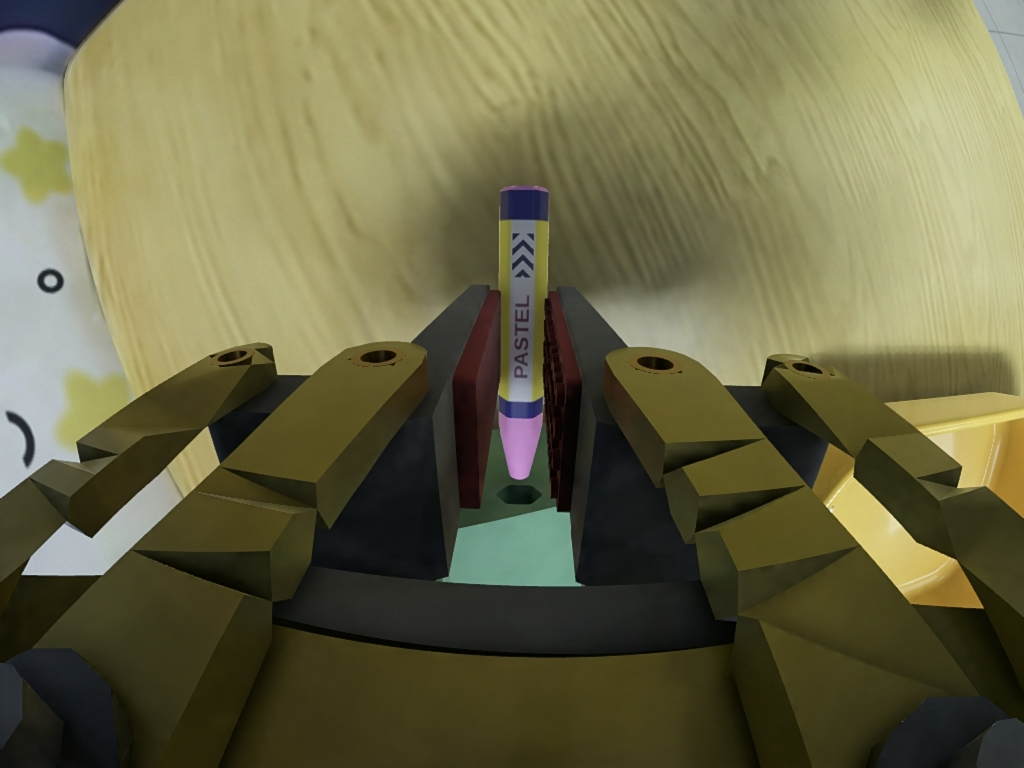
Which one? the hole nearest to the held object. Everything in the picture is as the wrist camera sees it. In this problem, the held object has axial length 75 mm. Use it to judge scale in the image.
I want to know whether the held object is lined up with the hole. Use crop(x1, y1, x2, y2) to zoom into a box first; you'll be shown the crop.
crop(430, 310, 670, 550)
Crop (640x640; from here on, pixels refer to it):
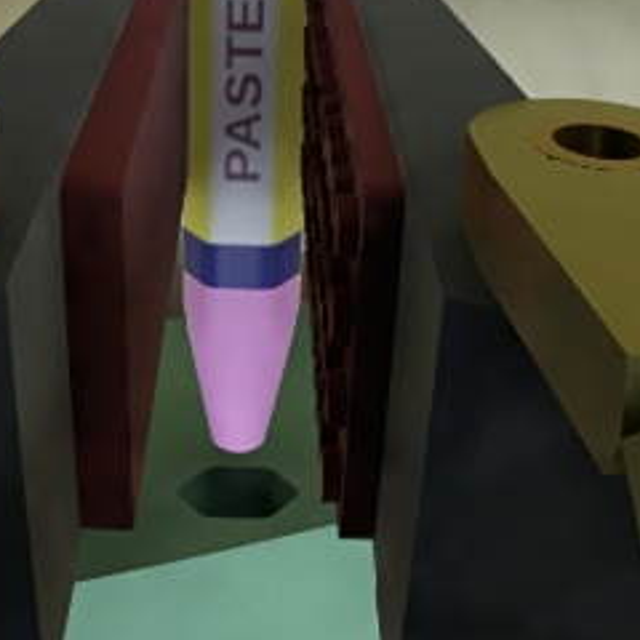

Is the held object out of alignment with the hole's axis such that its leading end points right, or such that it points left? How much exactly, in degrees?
1 degree left

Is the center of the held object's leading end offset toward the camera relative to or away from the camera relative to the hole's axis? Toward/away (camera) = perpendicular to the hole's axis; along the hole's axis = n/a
Away

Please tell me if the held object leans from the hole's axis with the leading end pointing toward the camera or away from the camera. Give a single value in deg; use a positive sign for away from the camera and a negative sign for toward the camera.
4

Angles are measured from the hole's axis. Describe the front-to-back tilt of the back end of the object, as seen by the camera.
Leaning toward the camera

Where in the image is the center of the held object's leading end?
(238, 443)

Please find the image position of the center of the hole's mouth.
(238, 491)

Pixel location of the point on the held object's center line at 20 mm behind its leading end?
(242, 263)

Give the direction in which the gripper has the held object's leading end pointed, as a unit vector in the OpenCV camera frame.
[-0.01, 0.95, 0.31]

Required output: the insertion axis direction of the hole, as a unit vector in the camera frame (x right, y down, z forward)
[0.00, 0.97, 0.24]

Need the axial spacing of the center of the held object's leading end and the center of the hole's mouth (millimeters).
4.1

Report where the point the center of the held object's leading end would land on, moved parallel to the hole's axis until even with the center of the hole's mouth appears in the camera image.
(237, 478)
